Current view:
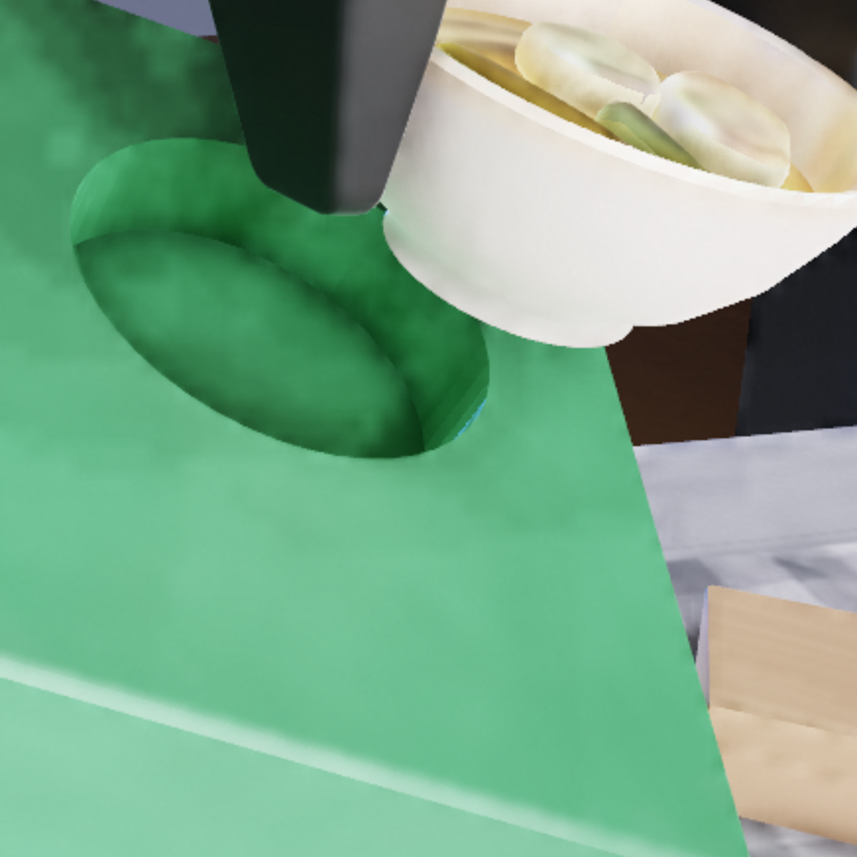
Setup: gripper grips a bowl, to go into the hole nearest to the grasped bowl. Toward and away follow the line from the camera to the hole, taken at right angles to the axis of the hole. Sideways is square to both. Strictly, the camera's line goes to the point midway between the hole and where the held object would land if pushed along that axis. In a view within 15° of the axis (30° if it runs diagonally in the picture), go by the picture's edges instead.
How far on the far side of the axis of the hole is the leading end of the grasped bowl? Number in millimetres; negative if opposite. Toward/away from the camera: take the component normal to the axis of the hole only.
-2
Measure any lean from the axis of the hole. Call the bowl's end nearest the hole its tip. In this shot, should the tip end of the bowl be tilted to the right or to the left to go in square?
It should be tilted to the left.
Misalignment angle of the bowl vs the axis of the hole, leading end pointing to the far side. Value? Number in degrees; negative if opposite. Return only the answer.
-5
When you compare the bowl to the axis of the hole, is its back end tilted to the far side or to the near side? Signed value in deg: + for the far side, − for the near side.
5
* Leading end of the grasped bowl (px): (507, 266)
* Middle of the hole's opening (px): (283, 283)
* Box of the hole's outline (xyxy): [69, 138, 489, 458]
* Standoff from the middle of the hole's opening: 15 mm
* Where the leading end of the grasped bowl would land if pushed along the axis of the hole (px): (420, 387)
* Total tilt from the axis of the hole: 8°
